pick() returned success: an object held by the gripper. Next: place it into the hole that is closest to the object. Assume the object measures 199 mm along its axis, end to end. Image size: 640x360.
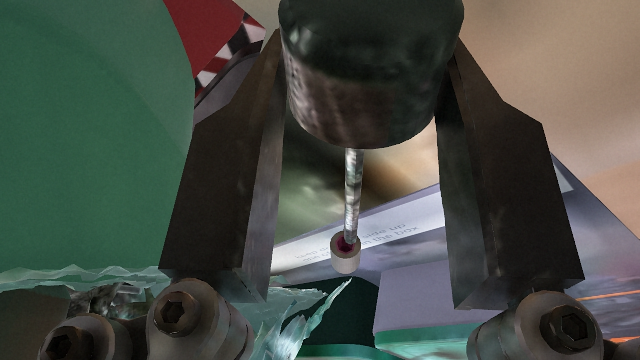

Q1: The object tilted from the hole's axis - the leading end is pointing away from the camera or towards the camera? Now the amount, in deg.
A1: Towards, 0.7 deg
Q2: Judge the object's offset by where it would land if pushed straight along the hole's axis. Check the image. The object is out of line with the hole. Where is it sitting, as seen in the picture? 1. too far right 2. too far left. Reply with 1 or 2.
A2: 1
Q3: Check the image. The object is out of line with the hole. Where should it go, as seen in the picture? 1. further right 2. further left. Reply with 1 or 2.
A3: 2
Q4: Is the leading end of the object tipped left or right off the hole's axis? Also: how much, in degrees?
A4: Left, 0.7 deg
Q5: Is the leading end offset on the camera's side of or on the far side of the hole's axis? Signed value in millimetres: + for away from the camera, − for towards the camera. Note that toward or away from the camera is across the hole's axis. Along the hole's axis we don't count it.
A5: -1.9
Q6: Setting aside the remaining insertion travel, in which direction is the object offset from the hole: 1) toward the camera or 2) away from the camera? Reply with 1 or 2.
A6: 1
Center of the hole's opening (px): [345, 244]
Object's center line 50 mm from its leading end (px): [353, 183]
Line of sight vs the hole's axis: 24.3 deg
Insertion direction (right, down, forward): [0.05, 0.55, 0.83]
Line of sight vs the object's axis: 25.9 deg
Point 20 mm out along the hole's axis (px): [345, 227]
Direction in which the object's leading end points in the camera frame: [0.04, 0.56, 0.83]
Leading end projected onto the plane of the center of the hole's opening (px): [350, 247]
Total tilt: 1.0 deg
